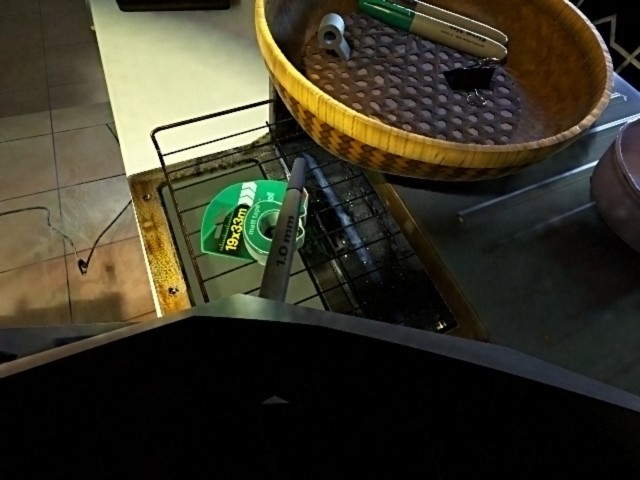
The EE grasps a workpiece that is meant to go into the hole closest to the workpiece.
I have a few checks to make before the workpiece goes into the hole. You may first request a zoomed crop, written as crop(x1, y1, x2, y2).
crop(200, 0, 430, 230)
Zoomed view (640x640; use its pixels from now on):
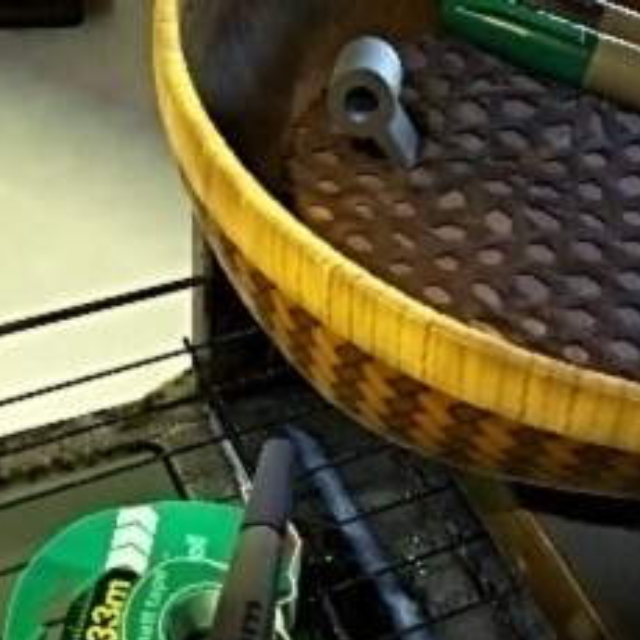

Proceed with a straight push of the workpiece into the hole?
Yes. It's lined up and straight, so slide it straight in.
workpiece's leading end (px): [280, 448]
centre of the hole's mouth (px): [361, 104]
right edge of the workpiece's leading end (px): [296, 452]
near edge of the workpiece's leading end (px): [283, 437]
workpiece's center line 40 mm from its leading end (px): [249, 601]
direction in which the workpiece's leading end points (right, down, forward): [0.12, -0.85, 0.50]
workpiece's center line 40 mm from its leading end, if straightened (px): [243, 601]
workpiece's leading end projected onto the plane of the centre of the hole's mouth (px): [362, 106]
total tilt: 2°
